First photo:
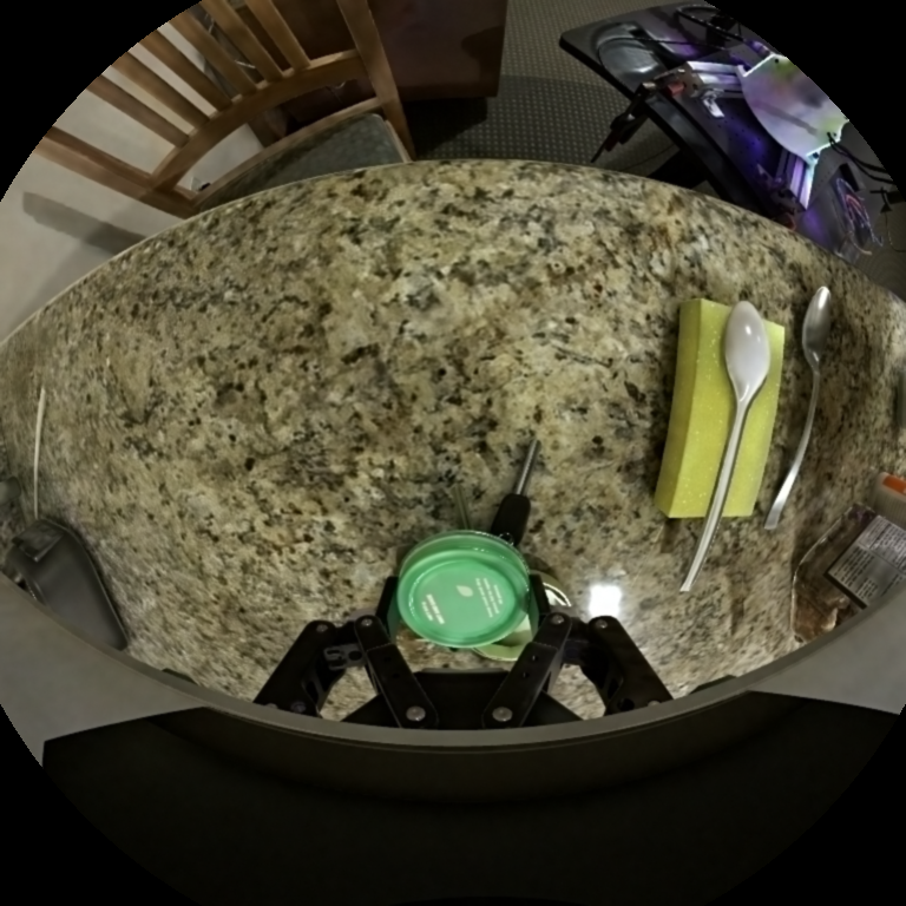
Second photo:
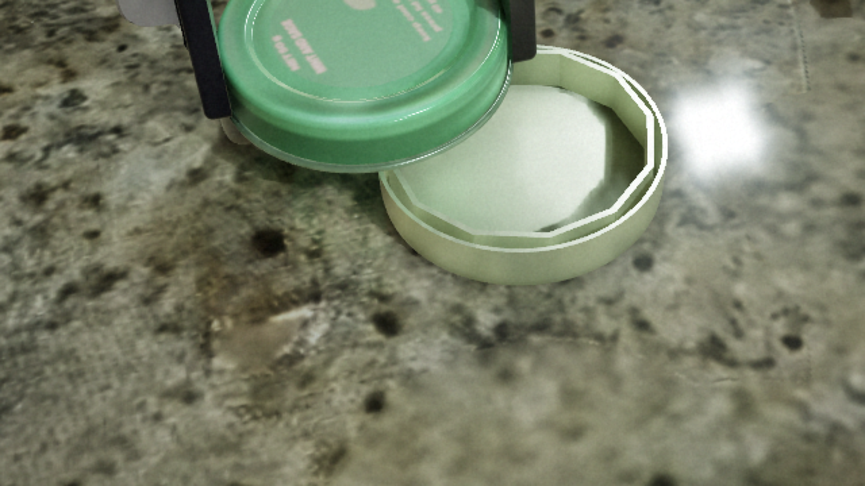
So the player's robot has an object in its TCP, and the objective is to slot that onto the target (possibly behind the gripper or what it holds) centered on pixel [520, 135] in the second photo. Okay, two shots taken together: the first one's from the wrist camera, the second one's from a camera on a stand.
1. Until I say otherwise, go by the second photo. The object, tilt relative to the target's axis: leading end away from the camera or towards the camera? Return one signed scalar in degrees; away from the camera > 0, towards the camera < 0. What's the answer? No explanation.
+1
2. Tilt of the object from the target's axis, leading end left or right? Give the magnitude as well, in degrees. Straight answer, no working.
Left, 1 degree
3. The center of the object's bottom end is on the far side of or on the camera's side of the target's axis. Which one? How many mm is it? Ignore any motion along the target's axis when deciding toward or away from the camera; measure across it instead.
Far side, 28 mm
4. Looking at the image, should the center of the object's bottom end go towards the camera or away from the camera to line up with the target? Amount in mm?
Towards, 28 mm
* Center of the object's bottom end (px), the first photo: [463, 587]
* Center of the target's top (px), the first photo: [517, 626]
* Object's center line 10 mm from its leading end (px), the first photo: [463, 598]
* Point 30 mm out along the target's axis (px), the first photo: [522, 663]
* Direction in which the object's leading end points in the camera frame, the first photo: [0.03, -0.29, 0.96]
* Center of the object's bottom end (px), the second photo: [366, 66]
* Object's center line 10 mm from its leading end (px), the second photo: [362, 35]
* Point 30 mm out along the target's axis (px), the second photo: [518, 35]
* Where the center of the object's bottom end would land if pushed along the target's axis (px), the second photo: [366, 70]
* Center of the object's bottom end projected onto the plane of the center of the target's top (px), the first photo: [463, 585]
